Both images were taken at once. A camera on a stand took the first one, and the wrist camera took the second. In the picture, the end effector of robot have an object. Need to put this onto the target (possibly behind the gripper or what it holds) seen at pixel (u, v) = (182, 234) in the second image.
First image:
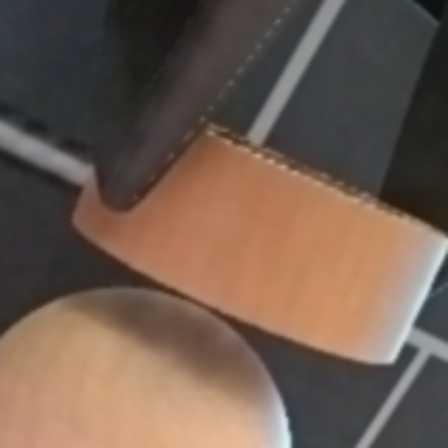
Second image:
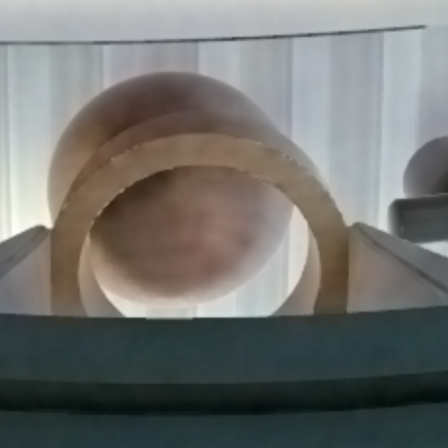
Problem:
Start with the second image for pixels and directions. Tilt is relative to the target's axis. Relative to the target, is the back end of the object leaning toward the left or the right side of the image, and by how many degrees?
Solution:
Toward the left side, 4.4 degrees
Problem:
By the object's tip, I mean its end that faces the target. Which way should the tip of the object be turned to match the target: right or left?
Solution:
Left
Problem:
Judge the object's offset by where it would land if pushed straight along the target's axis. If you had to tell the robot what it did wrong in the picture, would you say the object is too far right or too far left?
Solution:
I'd say it's too far right.
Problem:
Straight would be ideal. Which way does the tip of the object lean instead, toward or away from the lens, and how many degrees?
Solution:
Away from the lens, 6.5°
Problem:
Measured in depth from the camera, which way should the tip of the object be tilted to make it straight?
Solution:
Toward the camera
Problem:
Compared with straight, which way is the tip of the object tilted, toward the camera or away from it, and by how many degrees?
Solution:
Away from the camera, 6.5°
